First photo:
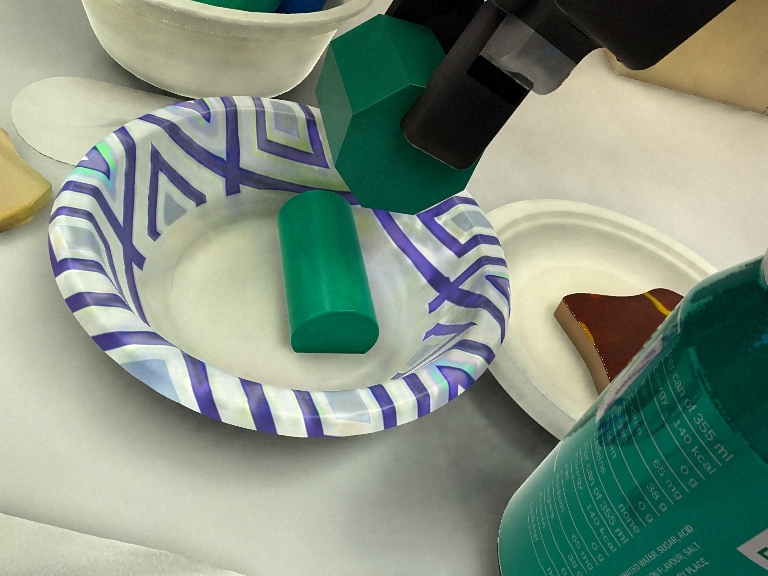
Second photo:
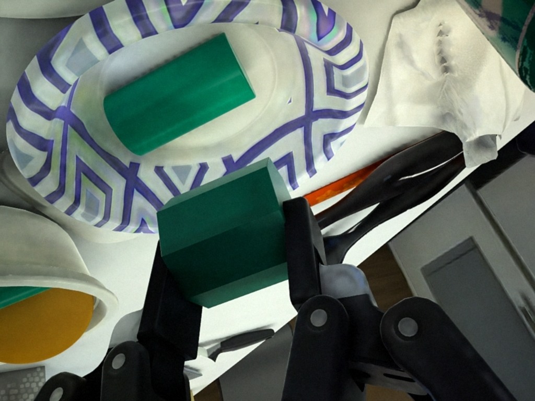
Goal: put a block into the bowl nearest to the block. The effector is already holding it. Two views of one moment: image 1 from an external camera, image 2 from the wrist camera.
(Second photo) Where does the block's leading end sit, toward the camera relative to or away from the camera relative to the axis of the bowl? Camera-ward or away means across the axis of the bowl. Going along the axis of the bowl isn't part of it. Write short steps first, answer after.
The second photo: leading end at [227, 188], bowl at [212, 148]
The first photo: leading end at [374, 170], bowl at [304, 229]
Let g be the gap along the axis, d the offset away from the second photo's camera, and s the offset to the right in the second photo
s ≈ 1.2 mm
In the second photo it looks 15.6 mm out along the axis: 0.81 g + 0.59 d = 15.6
In the first photo it looks 16.1 mm across the axis (right is positive): -1.0 d + 0.01 s = 16.1
Solving: g = 31.0 mm, d = -16.1 mm
So: Toward
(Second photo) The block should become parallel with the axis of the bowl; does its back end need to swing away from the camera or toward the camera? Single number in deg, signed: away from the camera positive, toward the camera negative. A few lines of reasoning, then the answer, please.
Leading end at [227, 188]
30 mm back along its center line: [244, 260]
If it were straight, that would be at [250, 260]
The difference has a component of 1.7 px toward the camera
At about 0.96 px/mm, that's 1.7 / 0.96 = 1.8 mm
Its back end leans asin(1.8 / 30) = 3° that way, so its leading end points away from the camera
So: 3
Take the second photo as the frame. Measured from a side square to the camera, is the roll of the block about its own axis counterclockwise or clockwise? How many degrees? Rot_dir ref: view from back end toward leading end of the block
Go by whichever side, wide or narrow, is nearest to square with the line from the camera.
17° counterclockwise
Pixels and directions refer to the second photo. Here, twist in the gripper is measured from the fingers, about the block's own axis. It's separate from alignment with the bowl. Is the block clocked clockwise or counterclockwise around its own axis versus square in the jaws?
Clockwise
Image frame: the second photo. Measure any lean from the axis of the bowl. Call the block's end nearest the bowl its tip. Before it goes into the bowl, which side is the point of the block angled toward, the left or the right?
It's angled toward the right.
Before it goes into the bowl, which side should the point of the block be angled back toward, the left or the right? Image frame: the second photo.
It should be angled back toward the left.
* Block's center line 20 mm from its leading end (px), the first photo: [397, 113]
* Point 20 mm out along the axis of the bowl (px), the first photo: [316, 182]
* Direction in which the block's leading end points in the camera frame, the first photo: [-0.33, 0.70, 0.63]
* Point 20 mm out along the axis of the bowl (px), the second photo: [223, 185]
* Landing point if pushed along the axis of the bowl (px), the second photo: [208, 125]
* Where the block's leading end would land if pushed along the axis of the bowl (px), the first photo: [350, 243]
